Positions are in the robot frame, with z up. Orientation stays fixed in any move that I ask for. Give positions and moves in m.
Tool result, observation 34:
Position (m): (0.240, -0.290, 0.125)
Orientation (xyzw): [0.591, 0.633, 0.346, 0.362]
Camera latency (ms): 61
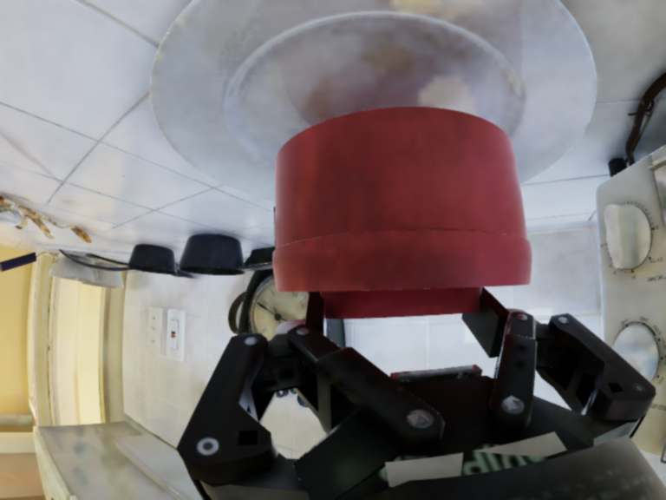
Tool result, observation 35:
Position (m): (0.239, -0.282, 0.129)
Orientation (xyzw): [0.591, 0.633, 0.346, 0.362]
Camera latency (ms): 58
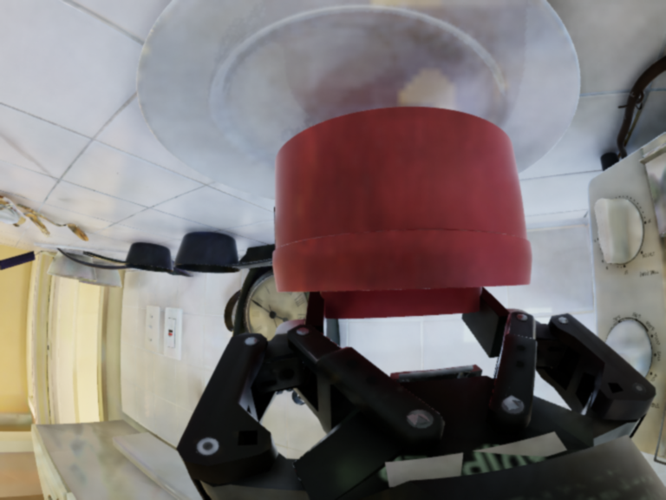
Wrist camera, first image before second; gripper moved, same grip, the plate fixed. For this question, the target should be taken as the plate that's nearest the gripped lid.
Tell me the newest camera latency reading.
58 ms

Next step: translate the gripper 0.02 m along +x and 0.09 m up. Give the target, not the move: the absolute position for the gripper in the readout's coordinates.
(0.259, -0.282, 0.219)

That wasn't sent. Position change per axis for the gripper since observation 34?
(-0.001, 0.008, 0.004)
